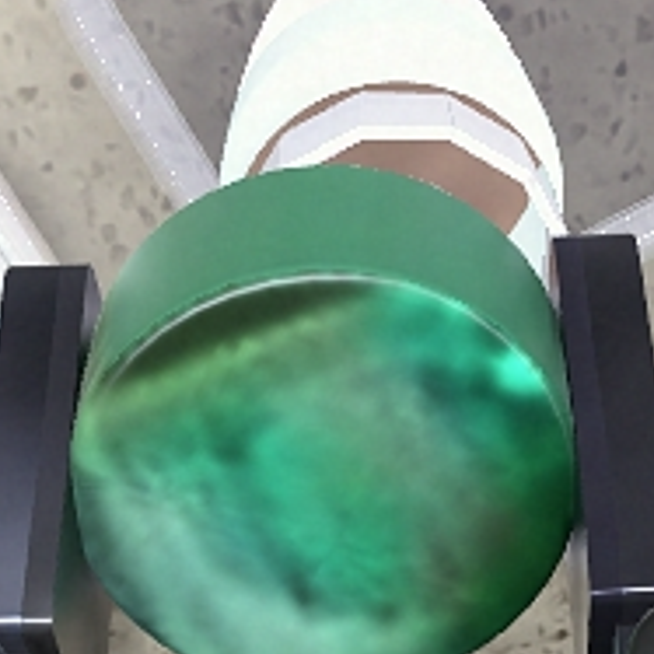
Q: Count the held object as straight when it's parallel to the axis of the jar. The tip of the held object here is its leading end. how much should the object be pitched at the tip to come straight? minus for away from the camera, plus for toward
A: -11°

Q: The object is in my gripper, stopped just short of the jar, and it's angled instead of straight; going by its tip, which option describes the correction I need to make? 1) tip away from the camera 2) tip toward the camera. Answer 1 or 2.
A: 1

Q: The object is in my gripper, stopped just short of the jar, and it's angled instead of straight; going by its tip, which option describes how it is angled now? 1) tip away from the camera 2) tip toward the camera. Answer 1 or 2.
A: 2

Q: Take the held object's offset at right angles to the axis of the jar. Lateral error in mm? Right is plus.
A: -7.3 mm

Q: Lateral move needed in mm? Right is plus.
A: 7.3 mm

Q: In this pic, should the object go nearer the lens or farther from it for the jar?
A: Farther
